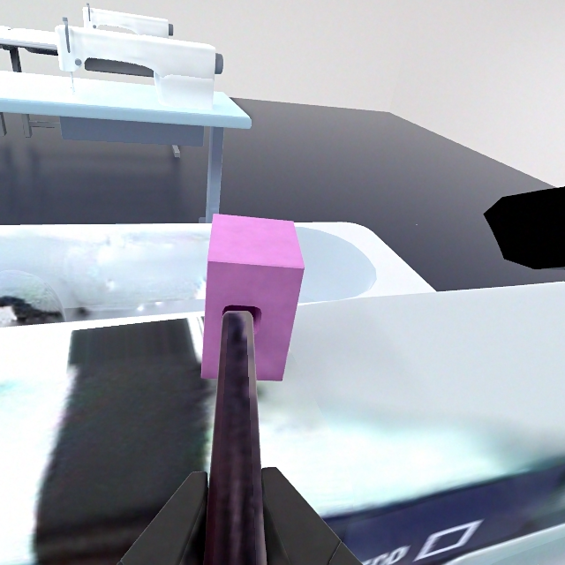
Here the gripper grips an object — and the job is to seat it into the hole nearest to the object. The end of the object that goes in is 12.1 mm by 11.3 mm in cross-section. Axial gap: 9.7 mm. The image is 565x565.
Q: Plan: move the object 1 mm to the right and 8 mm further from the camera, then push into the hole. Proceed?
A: Not yet. Swing the object's rear end 10° nearer to the camera, pivoting on its leading end. Twist it 6° clockwise, as seen from its rear end. Then make that move, and slide it straight in.
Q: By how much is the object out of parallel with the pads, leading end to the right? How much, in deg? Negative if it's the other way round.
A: 1
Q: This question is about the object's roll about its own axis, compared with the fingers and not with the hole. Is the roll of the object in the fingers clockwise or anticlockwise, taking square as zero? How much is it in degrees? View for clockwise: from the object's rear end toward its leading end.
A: 0°
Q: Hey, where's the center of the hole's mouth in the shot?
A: (241, 320)
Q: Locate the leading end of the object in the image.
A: (237, 318)
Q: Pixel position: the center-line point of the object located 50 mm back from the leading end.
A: (236, 451)
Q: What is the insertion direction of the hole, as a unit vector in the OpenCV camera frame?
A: [-0.08, -0.54, 0.84]
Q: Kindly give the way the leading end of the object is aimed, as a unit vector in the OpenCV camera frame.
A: [-0.07, -0.68, 0.73]
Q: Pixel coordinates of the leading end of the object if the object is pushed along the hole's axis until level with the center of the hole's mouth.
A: (237, 303)
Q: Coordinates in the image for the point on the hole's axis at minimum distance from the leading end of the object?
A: (241, 336)
